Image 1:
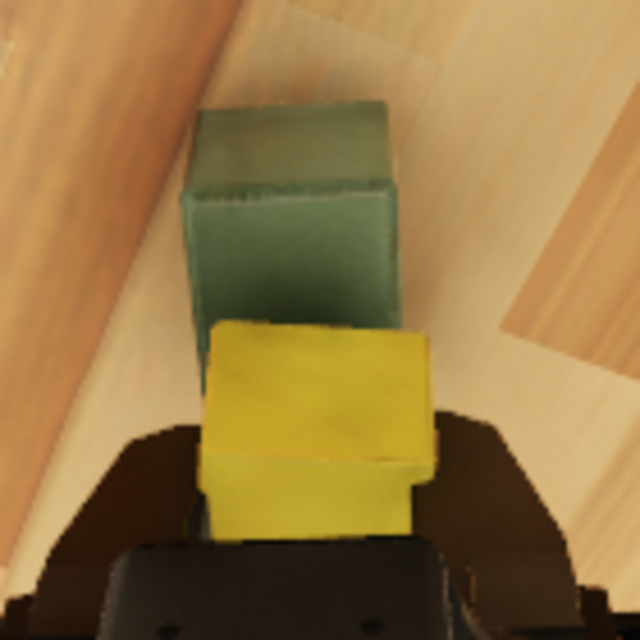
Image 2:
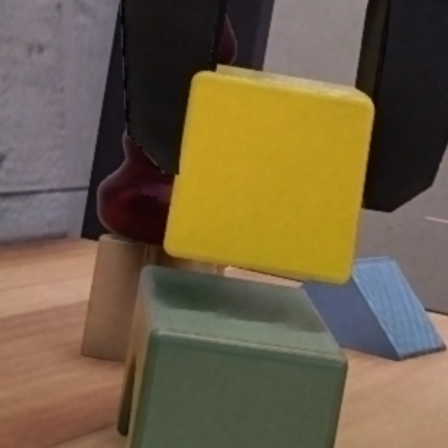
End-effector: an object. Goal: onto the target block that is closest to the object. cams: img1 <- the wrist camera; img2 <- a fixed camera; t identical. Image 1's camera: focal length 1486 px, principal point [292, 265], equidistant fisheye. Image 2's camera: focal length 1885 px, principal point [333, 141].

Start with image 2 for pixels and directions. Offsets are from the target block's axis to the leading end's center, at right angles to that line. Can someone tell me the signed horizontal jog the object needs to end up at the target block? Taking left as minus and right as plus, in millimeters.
-2.2 mm
